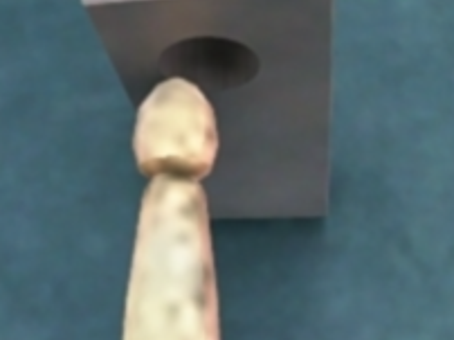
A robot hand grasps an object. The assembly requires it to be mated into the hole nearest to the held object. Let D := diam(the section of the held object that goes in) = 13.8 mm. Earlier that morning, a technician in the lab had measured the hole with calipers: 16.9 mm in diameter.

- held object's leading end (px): (176, 80)
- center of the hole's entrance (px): (208, 65)
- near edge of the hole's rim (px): (210, 36)
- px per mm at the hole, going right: 6.1
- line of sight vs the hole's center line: 57 degrees
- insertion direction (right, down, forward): [0.04, -0.98, 0.21]
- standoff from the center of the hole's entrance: 1.4 mm
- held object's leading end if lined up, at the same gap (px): (208, 72)
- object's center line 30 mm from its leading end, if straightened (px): (169, 249)
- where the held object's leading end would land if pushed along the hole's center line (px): (177, 73)

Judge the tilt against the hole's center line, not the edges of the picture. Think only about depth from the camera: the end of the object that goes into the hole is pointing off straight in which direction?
Toward the camera

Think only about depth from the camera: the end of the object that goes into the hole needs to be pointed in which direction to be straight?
Away from the camera

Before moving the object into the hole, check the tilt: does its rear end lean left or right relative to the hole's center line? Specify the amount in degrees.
right, 1 degree

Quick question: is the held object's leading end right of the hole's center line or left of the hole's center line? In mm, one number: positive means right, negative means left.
-5.2

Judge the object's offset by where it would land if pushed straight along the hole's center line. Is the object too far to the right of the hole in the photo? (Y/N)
N

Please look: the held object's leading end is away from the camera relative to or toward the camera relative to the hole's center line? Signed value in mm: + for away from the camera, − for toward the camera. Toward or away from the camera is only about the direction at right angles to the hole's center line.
3.1

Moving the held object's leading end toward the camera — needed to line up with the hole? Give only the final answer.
yes
